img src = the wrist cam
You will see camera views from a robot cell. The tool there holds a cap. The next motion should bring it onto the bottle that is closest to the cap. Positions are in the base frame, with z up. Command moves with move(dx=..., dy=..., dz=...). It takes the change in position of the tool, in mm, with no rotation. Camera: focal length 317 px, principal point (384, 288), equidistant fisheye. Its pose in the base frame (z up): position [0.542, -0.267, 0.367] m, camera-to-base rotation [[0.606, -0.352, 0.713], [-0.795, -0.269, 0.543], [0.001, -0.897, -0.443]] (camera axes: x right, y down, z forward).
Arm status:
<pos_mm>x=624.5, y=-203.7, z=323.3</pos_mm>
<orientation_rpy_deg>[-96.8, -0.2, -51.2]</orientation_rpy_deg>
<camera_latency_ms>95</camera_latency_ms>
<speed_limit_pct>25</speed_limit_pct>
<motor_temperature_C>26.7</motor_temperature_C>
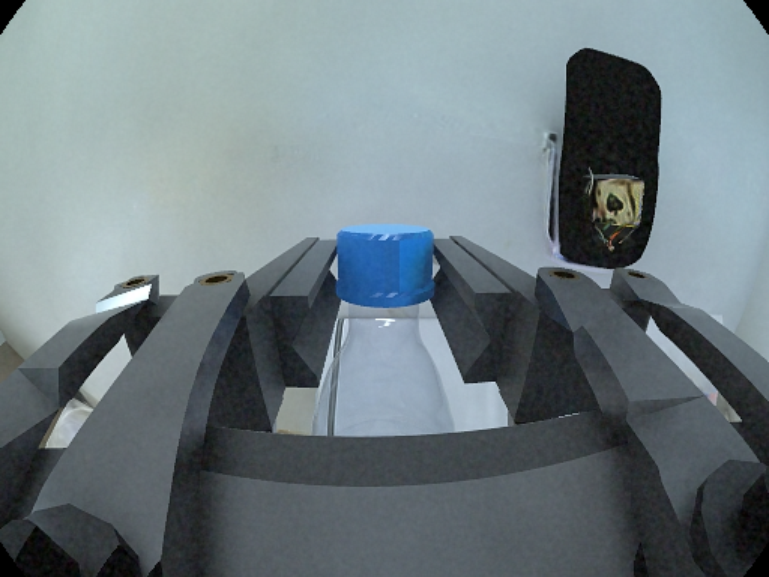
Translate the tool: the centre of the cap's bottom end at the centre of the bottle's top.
move(dx=3.6, dy=3.4, dz=-8.6)
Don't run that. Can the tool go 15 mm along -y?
move(dx=0.0, dy=-15.0, dz=0.0)
